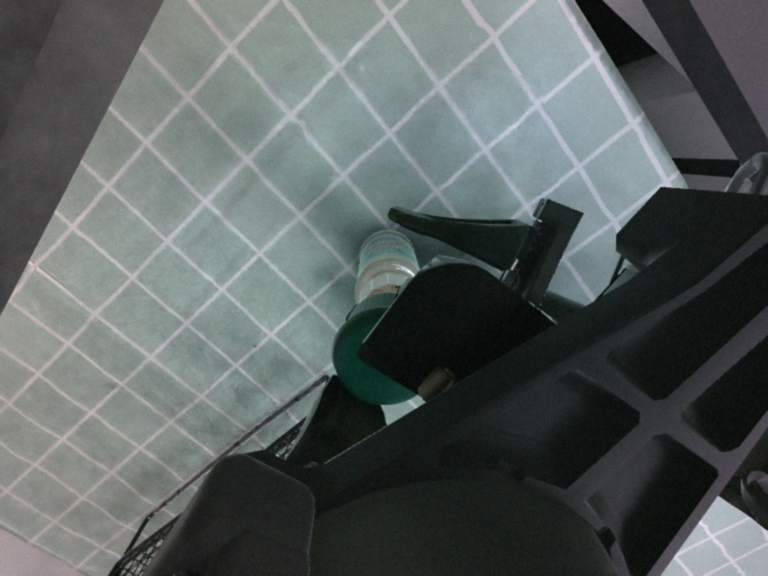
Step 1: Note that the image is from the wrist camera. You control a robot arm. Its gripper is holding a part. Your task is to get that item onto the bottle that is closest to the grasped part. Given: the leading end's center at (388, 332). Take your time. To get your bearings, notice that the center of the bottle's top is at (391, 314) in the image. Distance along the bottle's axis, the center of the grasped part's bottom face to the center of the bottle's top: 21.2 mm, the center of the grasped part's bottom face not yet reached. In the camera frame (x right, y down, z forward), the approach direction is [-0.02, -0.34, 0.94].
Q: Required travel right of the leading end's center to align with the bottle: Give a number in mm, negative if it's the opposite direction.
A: 2.0

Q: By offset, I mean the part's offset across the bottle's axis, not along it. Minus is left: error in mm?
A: -2.0 mm

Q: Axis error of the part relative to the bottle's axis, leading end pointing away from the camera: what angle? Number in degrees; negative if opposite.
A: 2

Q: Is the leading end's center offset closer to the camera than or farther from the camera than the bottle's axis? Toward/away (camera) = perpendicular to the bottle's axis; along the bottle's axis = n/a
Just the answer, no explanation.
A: closer

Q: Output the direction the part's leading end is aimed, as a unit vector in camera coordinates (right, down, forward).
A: [0.05, -0.31, 0.95]

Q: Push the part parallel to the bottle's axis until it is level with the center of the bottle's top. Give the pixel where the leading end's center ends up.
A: (387, 310)
